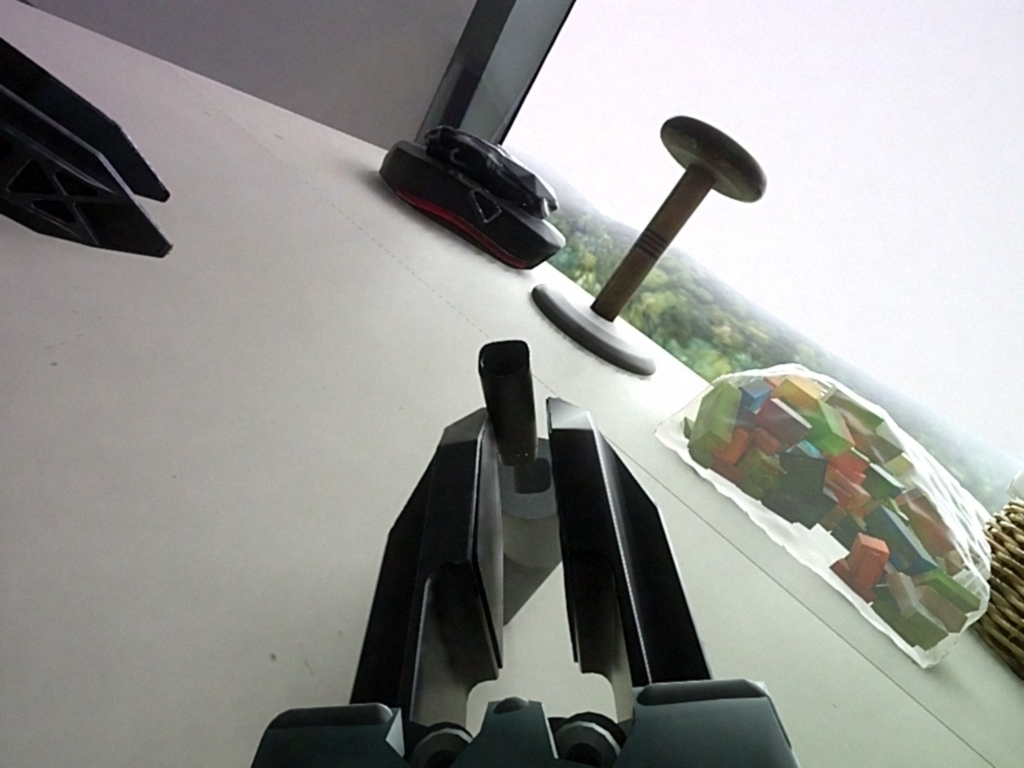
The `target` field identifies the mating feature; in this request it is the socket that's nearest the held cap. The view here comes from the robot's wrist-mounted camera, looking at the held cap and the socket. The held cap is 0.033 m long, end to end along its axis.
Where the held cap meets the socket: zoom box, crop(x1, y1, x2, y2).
crop(390, 310, 640, 560)
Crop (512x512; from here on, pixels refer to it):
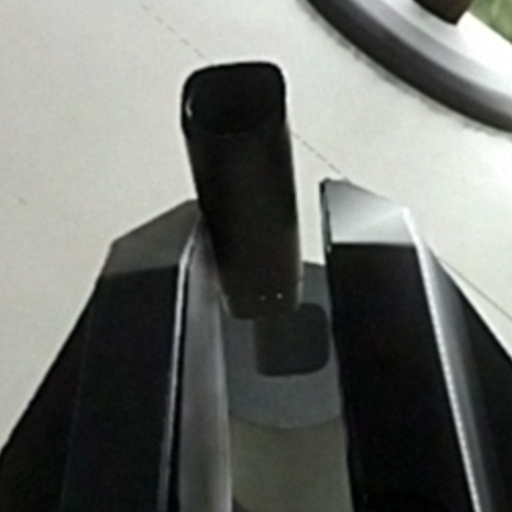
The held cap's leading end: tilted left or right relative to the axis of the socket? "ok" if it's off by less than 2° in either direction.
ok
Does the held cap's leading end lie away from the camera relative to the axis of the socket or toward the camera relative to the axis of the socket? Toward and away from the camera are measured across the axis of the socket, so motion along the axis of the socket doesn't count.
Toward
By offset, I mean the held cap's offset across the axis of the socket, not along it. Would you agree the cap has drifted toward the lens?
Yes
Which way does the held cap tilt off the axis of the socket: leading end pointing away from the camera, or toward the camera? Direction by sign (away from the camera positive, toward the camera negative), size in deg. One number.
1
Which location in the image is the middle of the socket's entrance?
(289, 338)
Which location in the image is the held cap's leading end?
(262, 286)
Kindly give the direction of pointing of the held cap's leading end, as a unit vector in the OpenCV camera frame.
[0.09, 0.65, 0.75]
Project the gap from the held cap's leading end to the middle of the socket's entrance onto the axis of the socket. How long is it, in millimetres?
17 mm
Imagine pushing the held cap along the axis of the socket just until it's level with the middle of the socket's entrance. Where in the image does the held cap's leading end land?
(272, 359)
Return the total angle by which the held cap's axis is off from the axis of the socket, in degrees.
1
